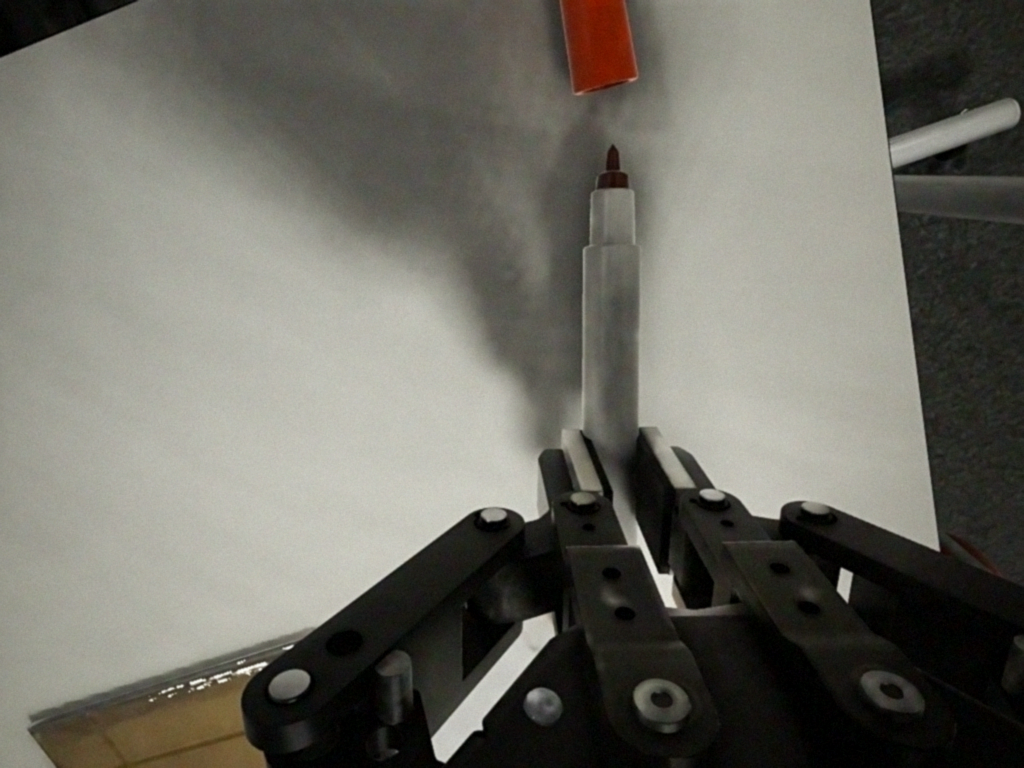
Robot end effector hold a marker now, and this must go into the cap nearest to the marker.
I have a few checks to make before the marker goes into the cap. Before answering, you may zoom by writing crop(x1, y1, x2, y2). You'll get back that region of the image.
crop(470, 40, 680, 250)
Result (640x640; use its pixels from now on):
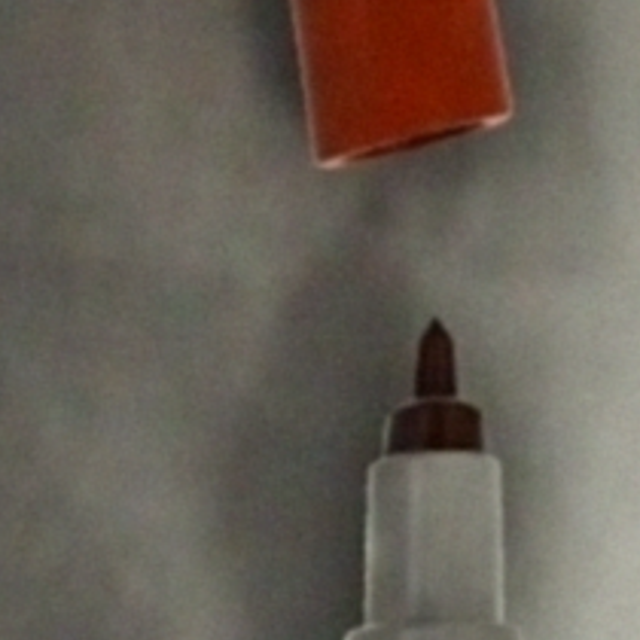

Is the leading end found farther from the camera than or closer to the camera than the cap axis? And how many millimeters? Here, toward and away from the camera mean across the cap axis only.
Can't tell exactly from this view: probably between 12.0 mm closer and 2.0 mm farther. I'd look again from closer, or from another side.

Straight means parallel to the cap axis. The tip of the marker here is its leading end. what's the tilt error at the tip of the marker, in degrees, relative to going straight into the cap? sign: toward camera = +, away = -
-15°

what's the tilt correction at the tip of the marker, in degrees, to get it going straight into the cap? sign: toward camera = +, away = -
+15°

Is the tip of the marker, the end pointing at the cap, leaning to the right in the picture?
Yes

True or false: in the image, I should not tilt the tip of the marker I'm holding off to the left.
False

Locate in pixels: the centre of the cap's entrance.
(413, 142)

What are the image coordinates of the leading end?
(435, 315)

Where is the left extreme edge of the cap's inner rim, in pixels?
(341, 161)

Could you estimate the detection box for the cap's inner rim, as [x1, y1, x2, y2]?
[341, 122, 486, 162]

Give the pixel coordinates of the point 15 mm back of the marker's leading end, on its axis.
(434, 498)

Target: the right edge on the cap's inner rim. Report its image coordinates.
(486, 123)

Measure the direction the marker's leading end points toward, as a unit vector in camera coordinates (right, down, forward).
[-0.01, -0.99, -0.11]

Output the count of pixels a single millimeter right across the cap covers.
12.4

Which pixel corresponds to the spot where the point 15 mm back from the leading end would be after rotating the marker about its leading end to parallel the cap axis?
(465, 496)

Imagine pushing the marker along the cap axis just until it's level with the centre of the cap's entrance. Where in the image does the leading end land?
(407, 141)
